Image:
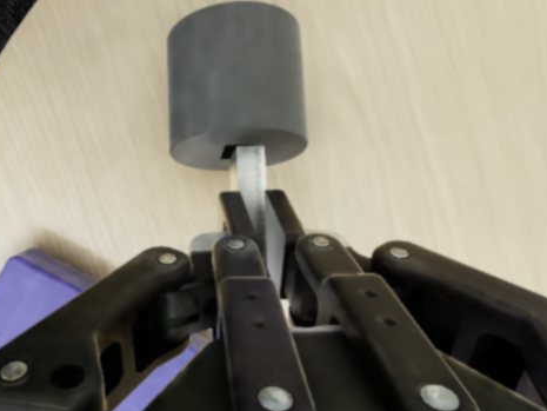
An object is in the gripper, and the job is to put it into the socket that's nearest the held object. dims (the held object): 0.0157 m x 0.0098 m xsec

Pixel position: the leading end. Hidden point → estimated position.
(246, 152)
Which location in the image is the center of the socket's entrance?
(237, 152)
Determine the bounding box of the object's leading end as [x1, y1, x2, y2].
[229, 144, 264, 158]
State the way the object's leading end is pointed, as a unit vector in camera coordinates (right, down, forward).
[-0.02, -0.99, 0.15]
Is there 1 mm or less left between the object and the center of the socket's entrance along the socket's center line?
No
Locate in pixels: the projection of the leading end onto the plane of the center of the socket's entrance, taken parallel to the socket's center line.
(245, 144)
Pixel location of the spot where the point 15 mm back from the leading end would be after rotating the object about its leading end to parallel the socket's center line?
(248, 192)
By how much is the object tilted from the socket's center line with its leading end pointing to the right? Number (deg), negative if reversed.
0
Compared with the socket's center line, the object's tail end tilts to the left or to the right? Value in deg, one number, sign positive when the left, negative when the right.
0
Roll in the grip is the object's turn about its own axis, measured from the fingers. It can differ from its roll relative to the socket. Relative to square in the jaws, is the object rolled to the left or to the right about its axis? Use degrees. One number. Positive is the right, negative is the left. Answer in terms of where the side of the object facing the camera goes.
2
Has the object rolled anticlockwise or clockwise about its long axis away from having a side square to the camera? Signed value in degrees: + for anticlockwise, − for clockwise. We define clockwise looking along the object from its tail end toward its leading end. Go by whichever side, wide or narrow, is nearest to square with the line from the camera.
-12
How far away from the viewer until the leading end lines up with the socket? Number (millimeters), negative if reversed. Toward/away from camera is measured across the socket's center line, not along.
8
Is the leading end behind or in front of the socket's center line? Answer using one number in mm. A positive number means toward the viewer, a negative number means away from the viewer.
8
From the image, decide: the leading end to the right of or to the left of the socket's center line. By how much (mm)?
3 mm right
